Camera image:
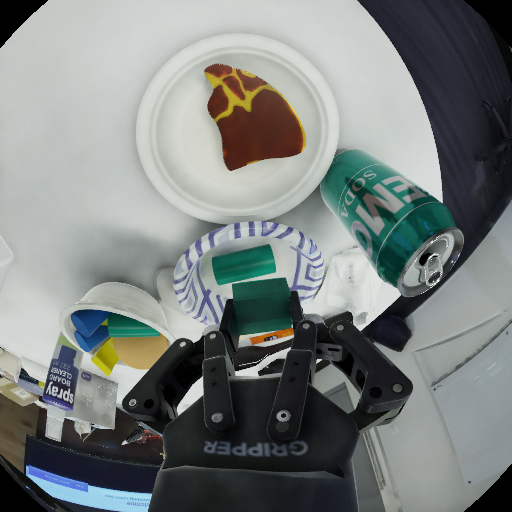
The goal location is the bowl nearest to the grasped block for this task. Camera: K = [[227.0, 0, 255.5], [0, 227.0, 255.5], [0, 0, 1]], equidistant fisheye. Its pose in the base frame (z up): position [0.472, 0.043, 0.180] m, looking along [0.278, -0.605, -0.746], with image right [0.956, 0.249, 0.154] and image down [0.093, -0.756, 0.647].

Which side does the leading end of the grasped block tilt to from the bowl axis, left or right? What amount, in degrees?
Right, 1 degree
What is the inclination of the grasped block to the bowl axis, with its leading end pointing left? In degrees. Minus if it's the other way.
-1
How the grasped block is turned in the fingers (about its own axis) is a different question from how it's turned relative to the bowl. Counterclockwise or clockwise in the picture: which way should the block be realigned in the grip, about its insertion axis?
counterclockwise
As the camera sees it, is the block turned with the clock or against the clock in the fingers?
with
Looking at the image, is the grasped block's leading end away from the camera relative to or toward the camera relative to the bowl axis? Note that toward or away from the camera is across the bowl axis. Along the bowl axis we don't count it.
Toward
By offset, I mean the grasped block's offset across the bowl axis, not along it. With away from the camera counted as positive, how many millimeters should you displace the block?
28.5 mm
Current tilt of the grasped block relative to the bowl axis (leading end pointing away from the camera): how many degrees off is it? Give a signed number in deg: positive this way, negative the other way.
1
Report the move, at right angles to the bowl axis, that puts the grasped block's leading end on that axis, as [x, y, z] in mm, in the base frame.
[5.6, -28.5, 0.0]
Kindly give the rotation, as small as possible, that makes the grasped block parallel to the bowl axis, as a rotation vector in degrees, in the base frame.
[0, 1, 0]
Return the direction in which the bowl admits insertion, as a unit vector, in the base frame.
[0.00, 0.00, -1.00]
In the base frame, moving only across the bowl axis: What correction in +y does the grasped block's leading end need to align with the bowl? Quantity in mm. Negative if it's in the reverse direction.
-28.5
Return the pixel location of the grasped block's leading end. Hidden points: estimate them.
(257, 286)
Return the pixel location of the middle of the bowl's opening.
(252, 289)
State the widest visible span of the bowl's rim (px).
130 px
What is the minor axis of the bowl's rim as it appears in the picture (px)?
87 px
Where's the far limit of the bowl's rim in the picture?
(259, 323)
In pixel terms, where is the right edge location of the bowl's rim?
(315, 276)
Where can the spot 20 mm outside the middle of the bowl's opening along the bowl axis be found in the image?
(255, 305)
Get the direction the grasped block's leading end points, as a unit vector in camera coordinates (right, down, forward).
[-0.14, -0.64, 0.75]
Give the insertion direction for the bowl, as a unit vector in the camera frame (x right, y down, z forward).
[-0.15, -0.65, 0.75]
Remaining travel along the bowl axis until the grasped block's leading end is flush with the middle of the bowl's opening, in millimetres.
22.3 mm
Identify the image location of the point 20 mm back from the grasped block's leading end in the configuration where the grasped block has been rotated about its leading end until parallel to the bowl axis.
(261, 306)
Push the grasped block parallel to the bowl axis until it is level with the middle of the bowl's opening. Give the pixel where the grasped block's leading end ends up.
(253, 268)
